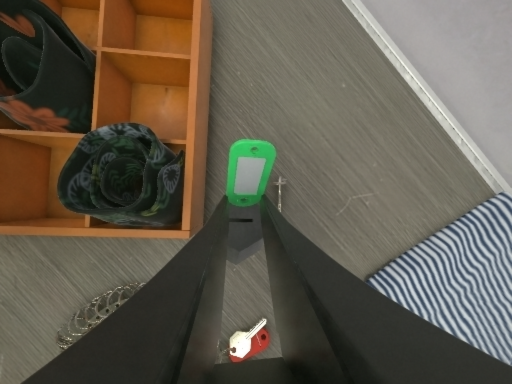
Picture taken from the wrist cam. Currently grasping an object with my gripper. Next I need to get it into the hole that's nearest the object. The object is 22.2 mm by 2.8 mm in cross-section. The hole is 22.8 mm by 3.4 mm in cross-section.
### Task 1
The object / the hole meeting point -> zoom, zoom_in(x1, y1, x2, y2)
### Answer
zoom_in(140, 110, 290, 260)
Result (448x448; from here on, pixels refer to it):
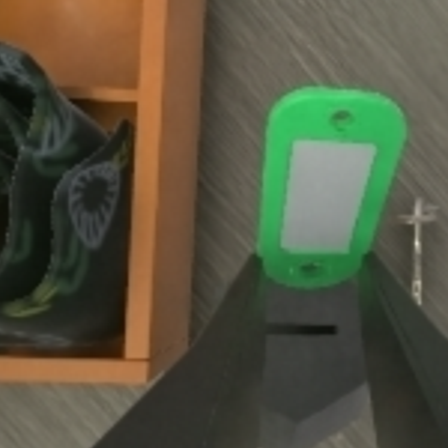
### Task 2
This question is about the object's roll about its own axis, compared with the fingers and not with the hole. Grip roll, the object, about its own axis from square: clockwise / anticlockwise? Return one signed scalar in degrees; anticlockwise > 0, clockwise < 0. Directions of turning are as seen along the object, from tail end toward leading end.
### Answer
2
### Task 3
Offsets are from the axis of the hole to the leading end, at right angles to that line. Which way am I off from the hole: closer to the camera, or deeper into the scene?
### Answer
Closer to the camera.
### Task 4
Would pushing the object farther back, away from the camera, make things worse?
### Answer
No
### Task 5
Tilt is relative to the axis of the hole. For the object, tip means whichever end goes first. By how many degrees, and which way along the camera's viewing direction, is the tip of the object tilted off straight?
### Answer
2° toward the camera
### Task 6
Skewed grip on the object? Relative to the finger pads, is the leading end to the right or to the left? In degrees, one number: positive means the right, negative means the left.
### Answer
-7
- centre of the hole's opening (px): (295, 329)
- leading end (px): (306, 284)
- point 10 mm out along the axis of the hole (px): (299, 310)
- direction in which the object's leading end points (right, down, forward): [-0.17, 0.63, 0.76]
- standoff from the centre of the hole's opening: 26.4 mm
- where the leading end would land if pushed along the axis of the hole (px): (296, 340)
